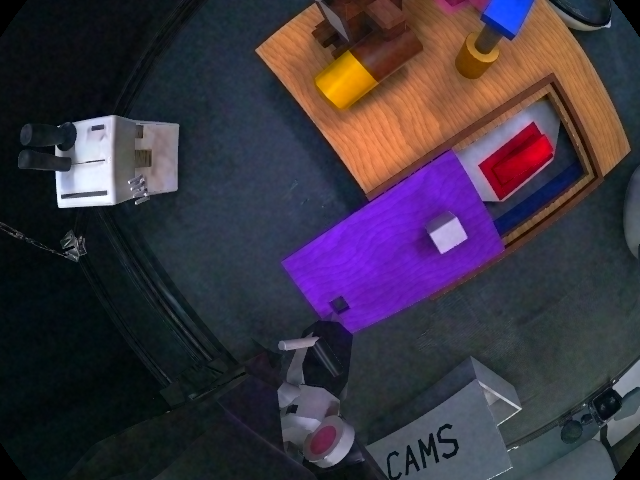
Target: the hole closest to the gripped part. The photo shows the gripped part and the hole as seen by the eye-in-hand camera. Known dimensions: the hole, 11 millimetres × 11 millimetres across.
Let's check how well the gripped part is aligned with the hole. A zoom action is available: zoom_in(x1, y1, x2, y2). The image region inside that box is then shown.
zoom_in(280, 250, 400, 370)
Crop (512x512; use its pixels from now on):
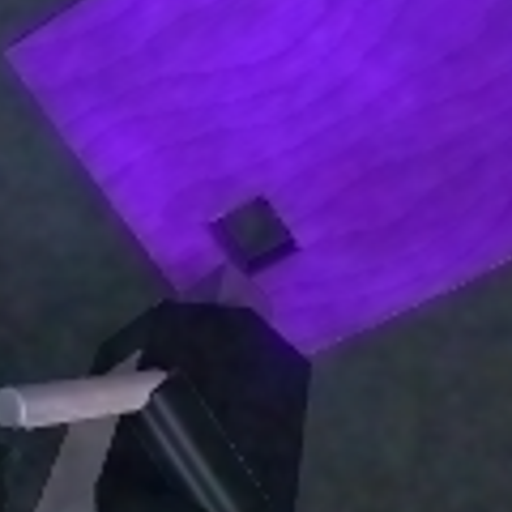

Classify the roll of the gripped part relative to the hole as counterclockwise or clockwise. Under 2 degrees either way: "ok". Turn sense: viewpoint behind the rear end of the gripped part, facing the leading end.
counterclockwise

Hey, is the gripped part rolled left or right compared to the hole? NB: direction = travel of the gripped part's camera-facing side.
left

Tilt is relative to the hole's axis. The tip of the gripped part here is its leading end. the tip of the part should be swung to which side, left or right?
right

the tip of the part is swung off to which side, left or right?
left
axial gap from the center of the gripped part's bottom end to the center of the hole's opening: 25.8 mm
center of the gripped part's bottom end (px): (228, 287)

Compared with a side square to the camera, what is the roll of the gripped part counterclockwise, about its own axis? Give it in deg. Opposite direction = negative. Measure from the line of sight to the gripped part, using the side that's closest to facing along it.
-35

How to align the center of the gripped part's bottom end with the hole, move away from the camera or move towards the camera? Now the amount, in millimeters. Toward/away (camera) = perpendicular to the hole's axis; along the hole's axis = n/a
away, 6.6 mm

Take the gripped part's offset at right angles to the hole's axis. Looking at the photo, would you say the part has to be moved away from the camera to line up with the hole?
Yes
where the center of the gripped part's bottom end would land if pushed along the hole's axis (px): (264, 205)
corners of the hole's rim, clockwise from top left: (204, 224), (261, 194), (300, 249), (243, 277)
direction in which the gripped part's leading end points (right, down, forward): [0.17, -0.26, 0.95]
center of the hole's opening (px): (251, 237)
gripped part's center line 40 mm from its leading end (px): (184, 470)
